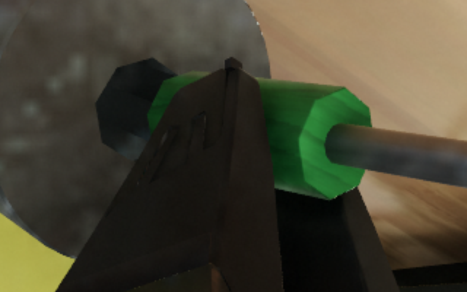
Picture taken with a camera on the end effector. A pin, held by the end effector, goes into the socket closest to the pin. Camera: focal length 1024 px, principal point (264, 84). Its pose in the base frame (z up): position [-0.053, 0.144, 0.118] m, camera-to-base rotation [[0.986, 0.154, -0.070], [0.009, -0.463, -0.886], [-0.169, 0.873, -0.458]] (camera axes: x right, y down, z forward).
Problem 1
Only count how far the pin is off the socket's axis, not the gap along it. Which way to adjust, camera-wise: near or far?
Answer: Near.
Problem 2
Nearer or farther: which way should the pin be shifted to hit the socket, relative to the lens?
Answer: Nearer
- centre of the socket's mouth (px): (142, 109)
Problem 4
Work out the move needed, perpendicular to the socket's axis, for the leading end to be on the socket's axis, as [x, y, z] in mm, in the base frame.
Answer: [-2.7, 2.0, 1.3]
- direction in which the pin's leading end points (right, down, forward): [-0.67, -0.08, 0.74]
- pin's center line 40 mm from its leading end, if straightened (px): (367, 189)
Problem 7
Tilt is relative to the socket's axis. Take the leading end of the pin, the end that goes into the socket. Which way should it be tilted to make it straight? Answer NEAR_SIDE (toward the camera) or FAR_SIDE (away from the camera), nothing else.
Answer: FAR_SIDE
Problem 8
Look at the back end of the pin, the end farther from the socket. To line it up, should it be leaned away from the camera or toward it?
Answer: Toward it
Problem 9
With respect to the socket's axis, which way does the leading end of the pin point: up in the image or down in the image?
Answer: down
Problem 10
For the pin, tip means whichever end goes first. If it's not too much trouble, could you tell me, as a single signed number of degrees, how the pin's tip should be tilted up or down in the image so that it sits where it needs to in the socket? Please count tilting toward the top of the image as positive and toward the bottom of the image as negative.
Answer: +7°
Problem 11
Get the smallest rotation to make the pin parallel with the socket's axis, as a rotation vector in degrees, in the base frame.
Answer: [5, -7, 3]
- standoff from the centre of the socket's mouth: 6.2 mm
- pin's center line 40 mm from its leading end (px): (397, 153)
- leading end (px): (184, 118)
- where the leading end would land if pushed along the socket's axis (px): (163, 110)
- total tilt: 8°
